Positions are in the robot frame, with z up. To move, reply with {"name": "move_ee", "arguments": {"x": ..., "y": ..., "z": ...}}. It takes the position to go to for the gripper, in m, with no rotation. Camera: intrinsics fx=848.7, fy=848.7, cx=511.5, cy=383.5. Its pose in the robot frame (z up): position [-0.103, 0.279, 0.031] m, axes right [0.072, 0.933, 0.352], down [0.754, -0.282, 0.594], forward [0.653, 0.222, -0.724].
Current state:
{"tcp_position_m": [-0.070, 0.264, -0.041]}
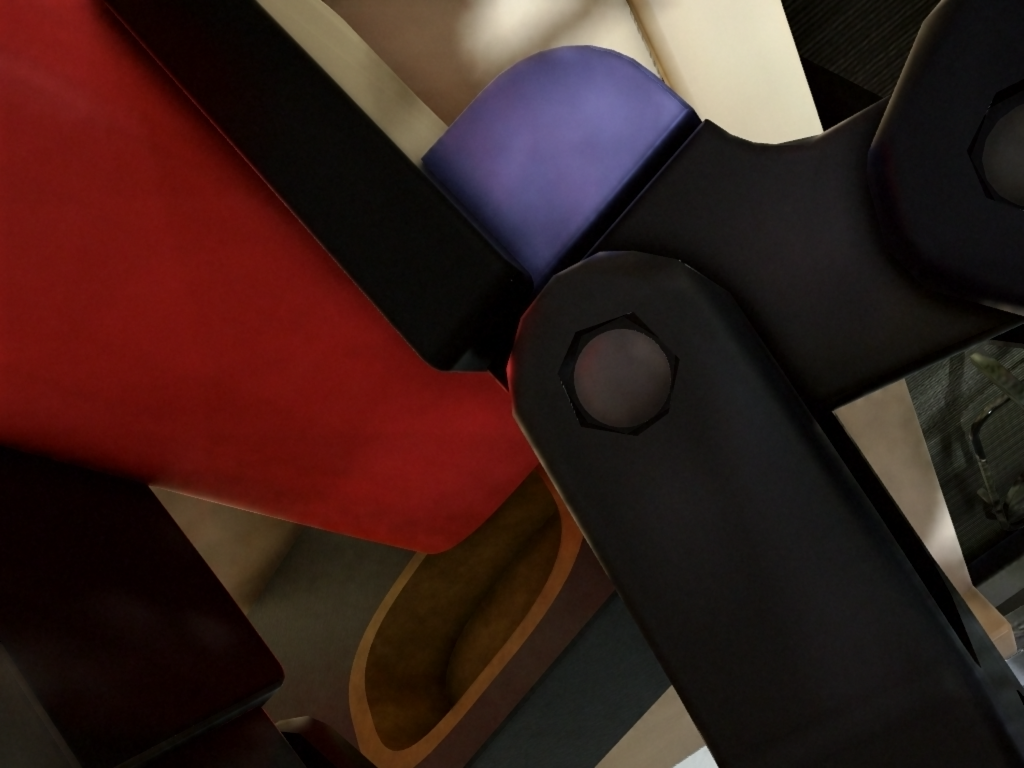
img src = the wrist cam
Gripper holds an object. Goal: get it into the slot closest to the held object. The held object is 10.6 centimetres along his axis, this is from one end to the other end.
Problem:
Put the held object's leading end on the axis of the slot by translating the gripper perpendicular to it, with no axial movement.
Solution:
{"name": "move_ee", "arguments": {"x": -0.052, "y": 0.248, "z": -0.030}}
